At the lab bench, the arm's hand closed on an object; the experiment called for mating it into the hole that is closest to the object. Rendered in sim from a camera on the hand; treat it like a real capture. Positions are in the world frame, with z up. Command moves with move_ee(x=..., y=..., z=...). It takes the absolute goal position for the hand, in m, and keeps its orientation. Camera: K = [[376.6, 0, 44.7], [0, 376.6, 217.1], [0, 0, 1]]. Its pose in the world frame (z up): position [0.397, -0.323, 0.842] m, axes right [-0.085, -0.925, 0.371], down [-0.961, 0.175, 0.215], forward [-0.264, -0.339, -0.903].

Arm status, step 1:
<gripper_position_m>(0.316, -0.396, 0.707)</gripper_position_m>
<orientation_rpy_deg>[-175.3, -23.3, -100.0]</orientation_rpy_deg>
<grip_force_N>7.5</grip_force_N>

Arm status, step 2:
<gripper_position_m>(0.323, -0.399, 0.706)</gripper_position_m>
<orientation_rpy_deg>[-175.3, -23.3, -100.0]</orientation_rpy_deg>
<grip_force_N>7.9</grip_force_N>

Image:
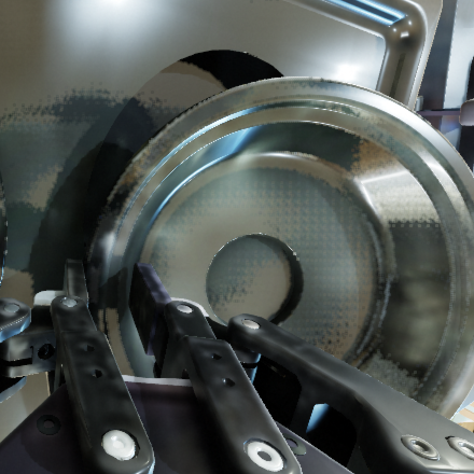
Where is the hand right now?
(0.323, -0.399, 0.706)
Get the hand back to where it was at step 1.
move_ee(x=0.316, y=-0.396, z=0.707)
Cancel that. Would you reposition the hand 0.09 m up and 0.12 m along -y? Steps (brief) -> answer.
Now at (0.323, -0.399, 0.706)
Move by (0.000, -0.120, 0.090)
x: 0.323 + 0.000 = 0.323
y: -0.399 - 0.120 = -0.519
z: 0.706 + 0.090 = 0.796
Final answer: move_ee(x=0.323, y=-0.519, z=0.796)
